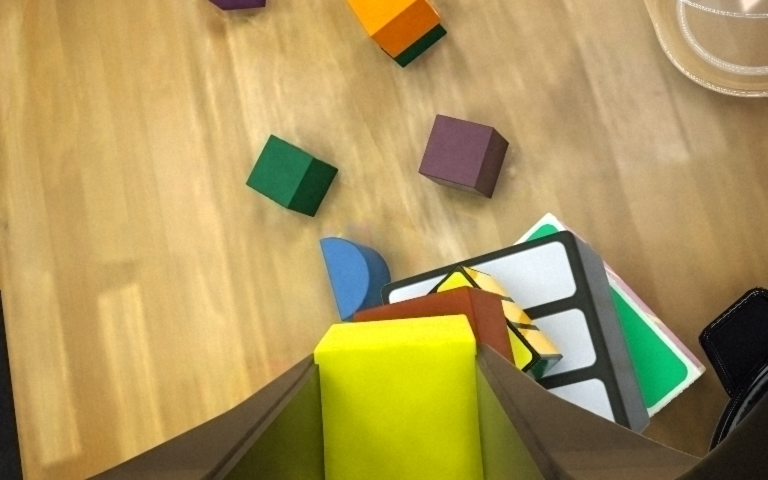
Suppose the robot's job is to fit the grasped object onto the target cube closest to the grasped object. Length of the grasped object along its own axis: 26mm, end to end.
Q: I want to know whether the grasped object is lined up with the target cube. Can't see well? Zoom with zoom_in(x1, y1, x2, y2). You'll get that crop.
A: zoom_in(210, 120, 570, 480)
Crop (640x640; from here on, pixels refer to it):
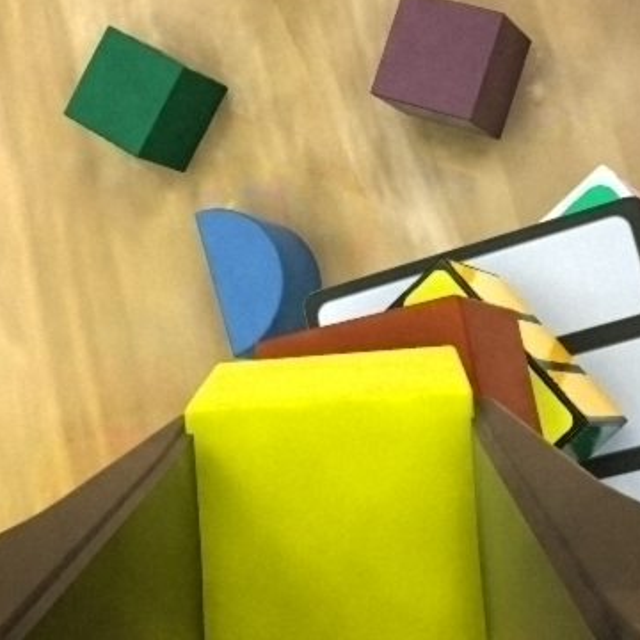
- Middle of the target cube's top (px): (373, 430)
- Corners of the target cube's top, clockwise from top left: (250, 342), (457, 290), (508, 526), (290, 566)
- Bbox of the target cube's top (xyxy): [250, 290, 508, 566]
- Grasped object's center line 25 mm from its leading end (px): (339, 537)
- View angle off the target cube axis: 20 deg
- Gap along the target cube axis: 0.0072 m
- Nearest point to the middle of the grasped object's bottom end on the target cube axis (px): (349, 431)
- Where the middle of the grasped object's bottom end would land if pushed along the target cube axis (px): (368, 469)

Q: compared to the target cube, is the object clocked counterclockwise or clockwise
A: clockwise

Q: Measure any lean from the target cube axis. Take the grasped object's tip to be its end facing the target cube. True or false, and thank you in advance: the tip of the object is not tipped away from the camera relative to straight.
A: False

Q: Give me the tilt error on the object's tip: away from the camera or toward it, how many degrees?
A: Away from the camera, 19°

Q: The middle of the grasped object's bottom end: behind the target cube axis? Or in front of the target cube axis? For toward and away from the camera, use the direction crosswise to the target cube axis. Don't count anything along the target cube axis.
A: Behind

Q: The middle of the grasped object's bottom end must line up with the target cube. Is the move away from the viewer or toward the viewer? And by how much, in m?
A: Toward, 0.0009 m

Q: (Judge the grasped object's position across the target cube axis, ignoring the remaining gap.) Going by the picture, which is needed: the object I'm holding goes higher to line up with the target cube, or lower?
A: higher

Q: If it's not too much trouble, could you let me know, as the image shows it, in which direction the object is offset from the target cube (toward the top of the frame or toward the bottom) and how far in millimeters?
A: Toward the bottom of the frame, 4.3 mm

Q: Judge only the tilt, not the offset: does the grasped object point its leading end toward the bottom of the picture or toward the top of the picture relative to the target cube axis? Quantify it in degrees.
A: Up, 12 deg
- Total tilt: 23 deg
